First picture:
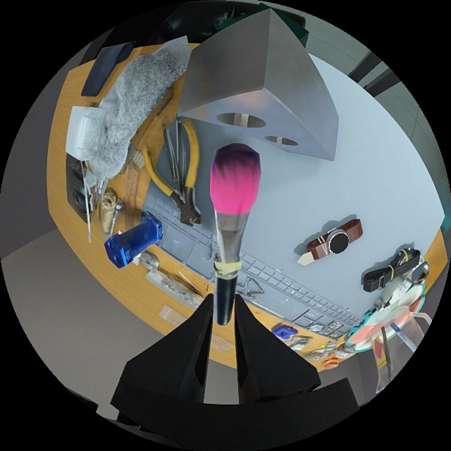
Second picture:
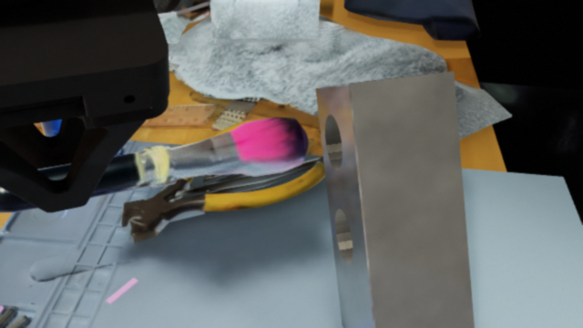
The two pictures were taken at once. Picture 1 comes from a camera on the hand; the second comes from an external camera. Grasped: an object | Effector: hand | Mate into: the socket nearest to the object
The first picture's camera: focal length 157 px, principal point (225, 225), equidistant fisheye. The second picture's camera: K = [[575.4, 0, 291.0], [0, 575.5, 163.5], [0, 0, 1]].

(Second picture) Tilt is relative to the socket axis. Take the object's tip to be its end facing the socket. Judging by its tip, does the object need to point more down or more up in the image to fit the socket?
down
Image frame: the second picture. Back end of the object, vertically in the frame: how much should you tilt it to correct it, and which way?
2°, up
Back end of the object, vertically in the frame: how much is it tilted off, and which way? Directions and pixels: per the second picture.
2°, down
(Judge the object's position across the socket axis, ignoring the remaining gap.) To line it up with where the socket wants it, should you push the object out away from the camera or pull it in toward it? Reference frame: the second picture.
Push out
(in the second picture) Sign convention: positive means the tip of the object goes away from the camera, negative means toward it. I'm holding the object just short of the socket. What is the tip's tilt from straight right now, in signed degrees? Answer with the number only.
3
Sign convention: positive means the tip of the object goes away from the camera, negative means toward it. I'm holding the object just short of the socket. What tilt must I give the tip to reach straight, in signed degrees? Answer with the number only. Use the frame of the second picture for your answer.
-3
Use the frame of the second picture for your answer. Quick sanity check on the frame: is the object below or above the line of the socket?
Above
